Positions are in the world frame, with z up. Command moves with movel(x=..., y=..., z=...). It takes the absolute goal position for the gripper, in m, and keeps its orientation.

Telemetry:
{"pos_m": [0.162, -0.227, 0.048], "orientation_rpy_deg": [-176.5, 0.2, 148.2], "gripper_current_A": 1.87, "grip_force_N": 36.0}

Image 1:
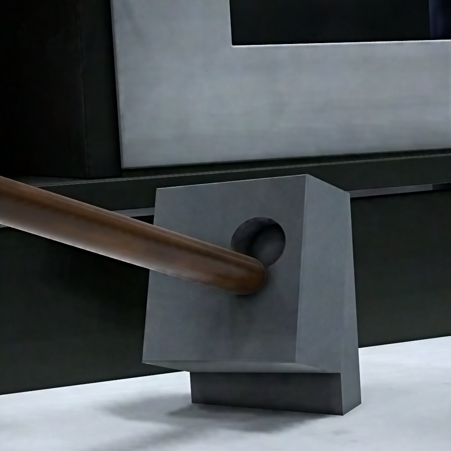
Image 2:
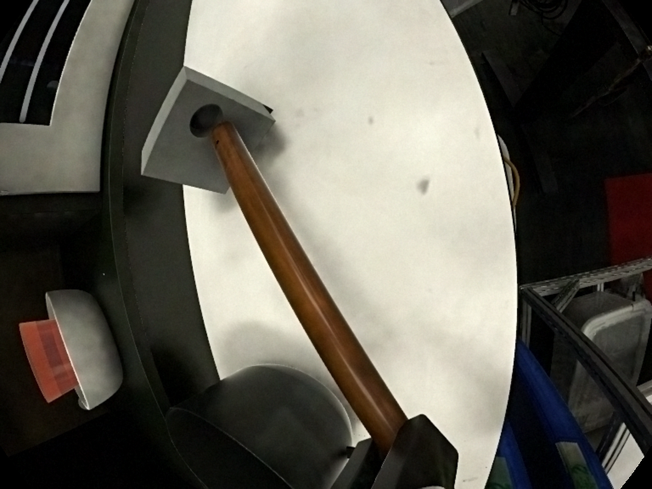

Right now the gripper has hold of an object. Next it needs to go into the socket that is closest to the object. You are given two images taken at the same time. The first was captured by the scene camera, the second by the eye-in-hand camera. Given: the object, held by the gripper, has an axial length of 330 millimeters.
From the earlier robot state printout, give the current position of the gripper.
[0.162, -0.227, 0.048]
